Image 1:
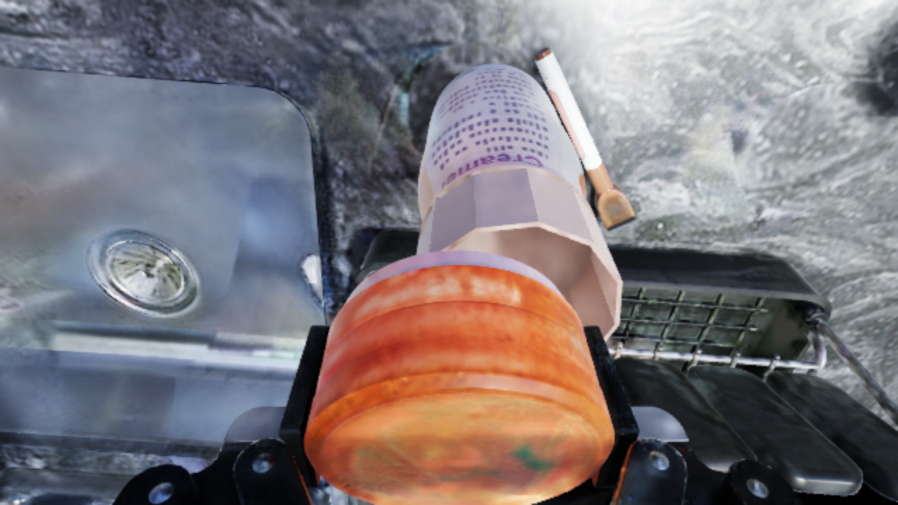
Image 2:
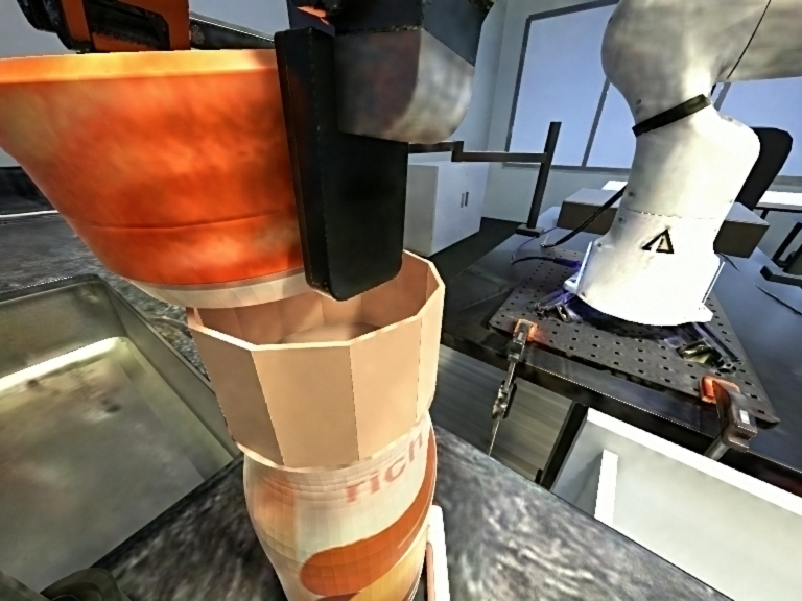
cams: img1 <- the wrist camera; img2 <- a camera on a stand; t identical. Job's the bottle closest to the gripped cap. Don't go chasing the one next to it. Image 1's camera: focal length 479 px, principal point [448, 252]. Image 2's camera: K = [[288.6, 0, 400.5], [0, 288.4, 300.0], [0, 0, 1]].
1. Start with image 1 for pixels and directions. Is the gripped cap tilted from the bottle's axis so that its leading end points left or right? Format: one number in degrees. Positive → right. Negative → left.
-2
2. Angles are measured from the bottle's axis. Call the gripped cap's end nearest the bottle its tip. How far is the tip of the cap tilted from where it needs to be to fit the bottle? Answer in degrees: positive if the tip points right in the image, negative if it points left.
-2°
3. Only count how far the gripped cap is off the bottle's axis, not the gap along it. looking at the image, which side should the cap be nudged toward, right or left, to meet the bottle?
right
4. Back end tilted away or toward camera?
away
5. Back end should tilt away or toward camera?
toward
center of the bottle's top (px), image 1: [514, 312]
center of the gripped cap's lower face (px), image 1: [454, 331]
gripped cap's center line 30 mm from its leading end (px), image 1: [457, 430]
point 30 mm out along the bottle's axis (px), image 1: [523, 391]
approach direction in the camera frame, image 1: [0.04, -0.56, 0.83]
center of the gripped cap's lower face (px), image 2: [275, 234]
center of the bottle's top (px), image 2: [324, 275]
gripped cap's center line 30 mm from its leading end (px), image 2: [234, 110]
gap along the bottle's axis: 8.6 mm
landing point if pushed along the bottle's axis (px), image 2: [281, 262]
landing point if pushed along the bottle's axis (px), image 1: [455, 311]
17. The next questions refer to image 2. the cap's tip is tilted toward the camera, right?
no
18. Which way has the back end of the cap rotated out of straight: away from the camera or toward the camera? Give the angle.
Toward the camera, 8°
